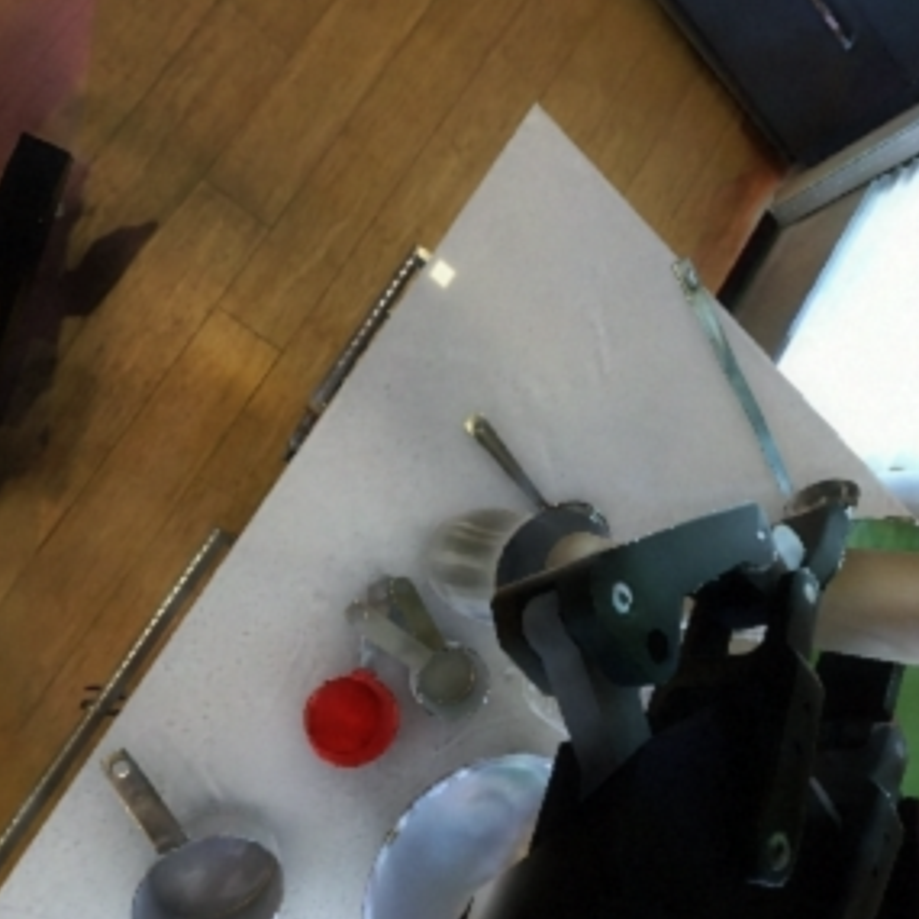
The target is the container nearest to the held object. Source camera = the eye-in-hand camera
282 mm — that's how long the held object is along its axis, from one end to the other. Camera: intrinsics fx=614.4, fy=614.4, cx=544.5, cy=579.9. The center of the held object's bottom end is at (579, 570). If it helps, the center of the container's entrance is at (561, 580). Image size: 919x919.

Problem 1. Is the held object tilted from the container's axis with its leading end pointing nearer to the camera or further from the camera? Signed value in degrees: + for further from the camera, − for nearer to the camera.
6
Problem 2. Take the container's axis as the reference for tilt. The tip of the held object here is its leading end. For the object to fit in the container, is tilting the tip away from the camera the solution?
No
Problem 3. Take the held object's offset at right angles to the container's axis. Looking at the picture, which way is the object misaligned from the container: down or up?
Up
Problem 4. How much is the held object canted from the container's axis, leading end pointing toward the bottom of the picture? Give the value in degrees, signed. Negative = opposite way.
1
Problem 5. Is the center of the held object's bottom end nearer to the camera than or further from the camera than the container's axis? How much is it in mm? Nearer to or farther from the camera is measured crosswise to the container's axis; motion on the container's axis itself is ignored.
Further, 7.5 mm
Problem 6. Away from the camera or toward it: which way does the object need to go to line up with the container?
toward
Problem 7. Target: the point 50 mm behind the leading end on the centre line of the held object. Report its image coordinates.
(619, 575)
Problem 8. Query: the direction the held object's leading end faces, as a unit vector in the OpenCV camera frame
[-0.34, -0.06, 0.94]
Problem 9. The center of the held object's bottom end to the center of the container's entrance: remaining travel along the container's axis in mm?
Hard to tell from this far: about 0 to 29 mm. A closer look would help.
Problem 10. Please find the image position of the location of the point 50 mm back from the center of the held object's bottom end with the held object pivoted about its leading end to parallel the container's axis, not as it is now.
(627, 578)
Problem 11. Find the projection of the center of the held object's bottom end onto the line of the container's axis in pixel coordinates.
(565, 581)
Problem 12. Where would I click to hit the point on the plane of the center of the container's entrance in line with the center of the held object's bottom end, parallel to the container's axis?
(576, 569)
